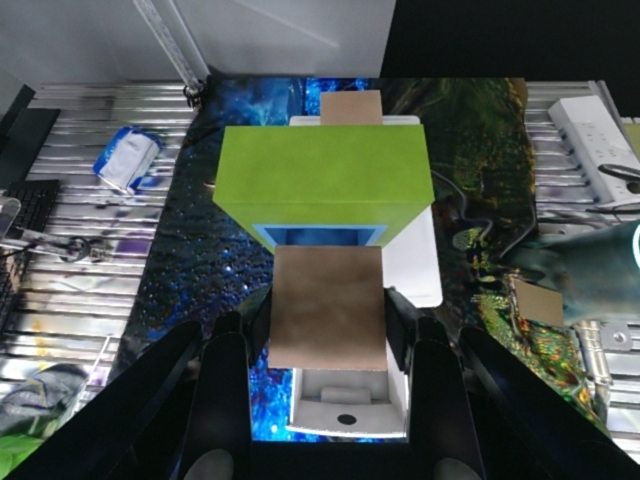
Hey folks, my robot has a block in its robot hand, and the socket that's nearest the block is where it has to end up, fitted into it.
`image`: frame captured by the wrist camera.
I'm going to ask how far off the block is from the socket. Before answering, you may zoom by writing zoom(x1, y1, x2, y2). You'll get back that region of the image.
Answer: zoom(210, 160, 420, 370)
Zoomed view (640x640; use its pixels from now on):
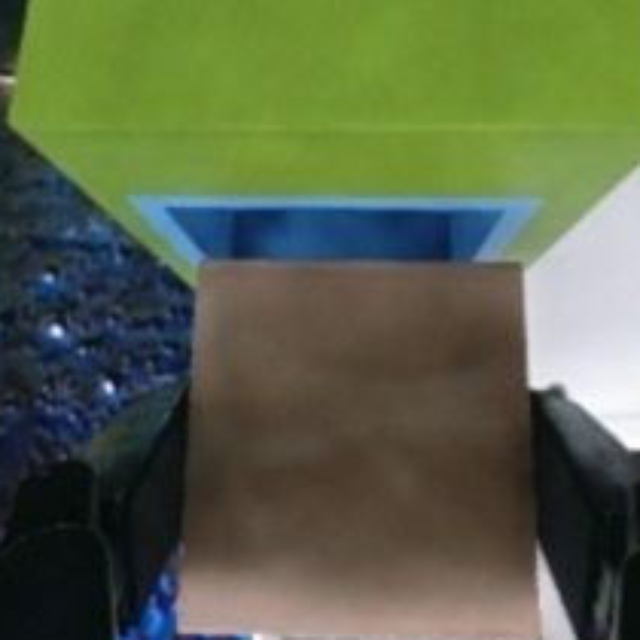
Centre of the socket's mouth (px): (337, 256)
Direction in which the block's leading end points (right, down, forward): [0.01, -0.98, 0.21]
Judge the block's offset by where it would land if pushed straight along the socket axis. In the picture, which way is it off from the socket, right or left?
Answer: right
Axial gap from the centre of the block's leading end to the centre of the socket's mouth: 5 mm
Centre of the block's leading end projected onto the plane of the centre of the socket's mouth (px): (357, 260)
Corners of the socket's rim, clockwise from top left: (162, 207), (507, 209), (452, 288), (230, 286)
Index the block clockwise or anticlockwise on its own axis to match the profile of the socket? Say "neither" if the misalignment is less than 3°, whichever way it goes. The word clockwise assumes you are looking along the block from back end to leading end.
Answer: neither
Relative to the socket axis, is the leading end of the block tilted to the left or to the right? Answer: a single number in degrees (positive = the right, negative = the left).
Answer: -0.1
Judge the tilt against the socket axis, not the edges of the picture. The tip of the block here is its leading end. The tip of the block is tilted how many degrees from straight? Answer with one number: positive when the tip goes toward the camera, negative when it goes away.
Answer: +4.6°
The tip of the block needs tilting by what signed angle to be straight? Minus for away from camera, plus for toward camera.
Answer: -4.6°
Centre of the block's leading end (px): (357, 284)
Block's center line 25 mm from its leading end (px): (357, 402)
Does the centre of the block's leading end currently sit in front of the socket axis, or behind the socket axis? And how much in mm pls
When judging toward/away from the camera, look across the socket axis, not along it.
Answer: Can't tell exactly from this view: somewhere between 0 mm and 11 mm behind. A closer look or another angle would help.
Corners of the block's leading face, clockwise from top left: (197, 258), (524, 261), (463, 302), (250, 299)
